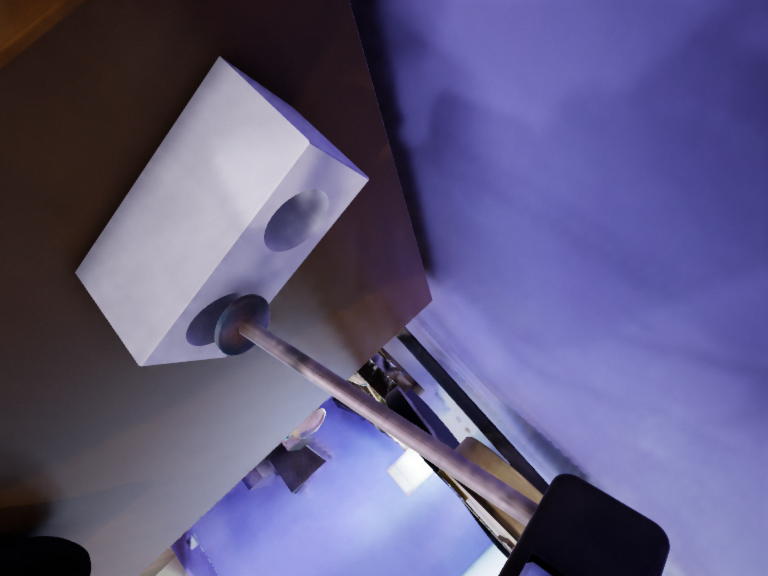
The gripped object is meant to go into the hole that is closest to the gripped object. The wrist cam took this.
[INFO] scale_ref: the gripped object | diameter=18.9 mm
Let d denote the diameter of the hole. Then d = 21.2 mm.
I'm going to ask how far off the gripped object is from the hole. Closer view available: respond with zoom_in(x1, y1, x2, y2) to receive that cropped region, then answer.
zoom_in(50, 210, 410, 570)
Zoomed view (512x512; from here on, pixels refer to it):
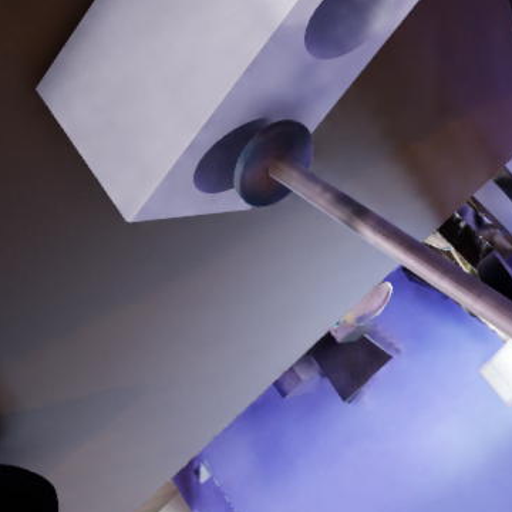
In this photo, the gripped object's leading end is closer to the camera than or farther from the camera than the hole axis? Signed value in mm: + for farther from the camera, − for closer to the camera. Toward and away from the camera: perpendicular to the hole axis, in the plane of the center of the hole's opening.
1.0
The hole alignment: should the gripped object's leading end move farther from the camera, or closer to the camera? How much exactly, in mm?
closer, 1.0 mm
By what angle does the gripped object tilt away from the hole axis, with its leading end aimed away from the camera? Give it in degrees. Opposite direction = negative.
14
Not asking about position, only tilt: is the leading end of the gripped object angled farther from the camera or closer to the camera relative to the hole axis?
farther
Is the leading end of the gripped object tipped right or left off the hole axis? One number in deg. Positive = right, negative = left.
-13
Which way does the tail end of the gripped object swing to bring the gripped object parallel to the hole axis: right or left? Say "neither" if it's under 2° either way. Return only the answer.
left
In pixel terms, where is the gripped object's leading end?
(272,161)
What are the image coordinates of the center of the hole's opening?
(243,155)
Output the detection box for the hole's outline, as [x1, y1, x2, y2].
[193, 117, 288, 193]
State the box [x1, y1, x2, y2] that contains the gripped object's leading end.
[232, 118, 307, 203]
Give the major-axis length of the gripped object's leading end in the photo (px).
96 px
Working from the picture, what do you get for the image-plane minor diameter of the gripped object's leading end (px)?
60 px
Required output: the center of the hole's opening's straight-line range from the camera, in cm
14.7 cm
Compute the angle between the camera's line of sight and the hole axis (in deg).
62°
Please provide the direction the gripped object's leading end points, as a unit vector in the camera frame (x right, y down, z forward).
[-0.80, -0.41, 0.45]
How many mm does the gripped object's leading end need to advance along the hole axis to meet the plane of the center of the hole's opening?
4.4 mm
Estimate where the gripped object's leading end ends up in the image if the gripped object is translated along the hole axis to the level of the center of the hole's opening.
(260,146)
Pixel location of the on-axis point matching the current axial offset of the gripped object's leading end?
(255,171)
